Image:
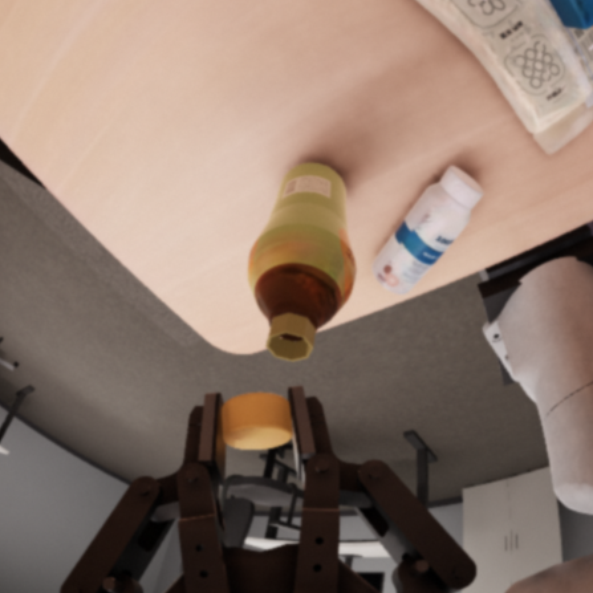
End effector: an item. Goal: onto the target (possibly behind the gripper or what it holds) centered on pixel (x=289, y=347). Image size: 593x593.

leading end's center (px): (255, 406)
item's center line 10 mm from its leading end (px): (257, 426)
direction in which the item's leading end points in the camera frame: [-0.06, -0.70, 0.71]
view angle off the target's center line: 53°
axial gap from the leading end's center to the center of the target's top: 40.1 mm
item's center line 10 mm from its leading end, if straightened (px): (251, 426)
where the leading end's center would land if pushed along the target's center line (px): (271, 339)
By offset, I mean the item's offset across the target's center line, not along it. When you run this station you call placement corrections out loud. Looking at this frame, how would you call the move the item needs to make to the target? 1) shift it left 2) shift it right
2
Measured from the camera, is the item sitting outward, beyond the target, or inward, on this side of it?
Inward
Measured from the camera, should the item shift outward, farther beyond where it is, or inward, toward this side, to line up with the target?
Outward
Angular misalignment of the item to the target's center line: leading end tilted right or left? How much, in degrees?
left, 15°
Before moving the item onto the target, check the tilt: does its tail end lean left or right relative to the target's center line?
right
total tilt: 15°
